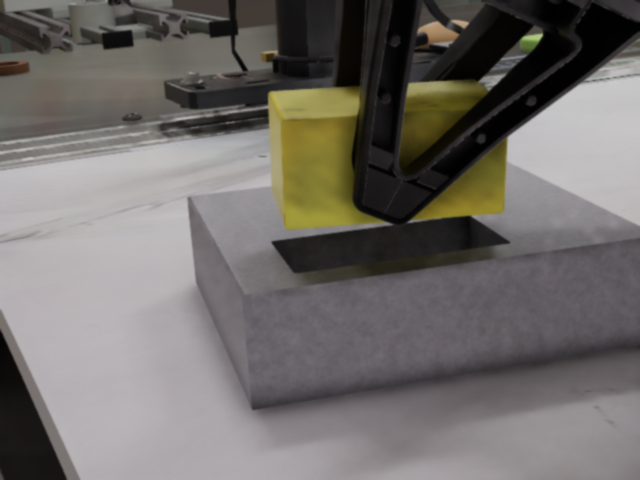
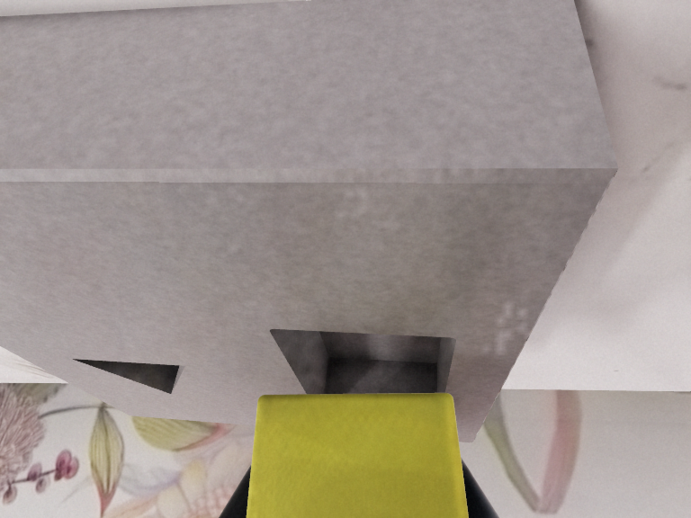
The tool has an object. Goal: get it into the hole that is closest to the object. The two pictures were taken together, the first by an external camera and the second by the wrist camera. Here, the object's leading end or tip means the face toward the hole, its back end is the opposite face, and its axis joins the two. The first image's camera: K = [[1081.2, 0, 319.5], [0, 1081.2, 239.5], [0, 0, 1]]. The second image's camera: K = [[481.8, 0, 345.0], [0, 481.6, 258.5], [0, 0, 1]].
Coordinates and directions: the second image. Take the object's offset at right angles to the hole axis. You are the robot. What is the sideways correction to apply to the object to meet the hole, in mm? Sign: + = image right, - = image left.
+2 mm
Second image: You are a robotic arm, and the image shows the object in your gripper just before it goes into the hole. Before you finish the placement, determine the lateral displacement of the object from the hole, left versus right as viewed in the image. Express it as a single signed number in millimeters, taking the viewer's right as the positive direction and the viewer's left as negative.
-2 mm
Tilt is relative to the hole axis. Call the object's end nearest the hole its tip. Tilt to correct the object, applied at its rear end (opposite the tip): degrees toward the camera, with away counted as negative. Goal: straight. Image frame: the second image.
-2°
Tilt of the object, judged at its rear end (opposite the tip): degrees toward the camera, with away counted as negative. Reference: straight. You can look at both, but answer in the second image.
2°
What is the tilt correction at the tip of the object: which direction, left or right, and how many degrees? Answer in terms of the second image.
Right, 6°
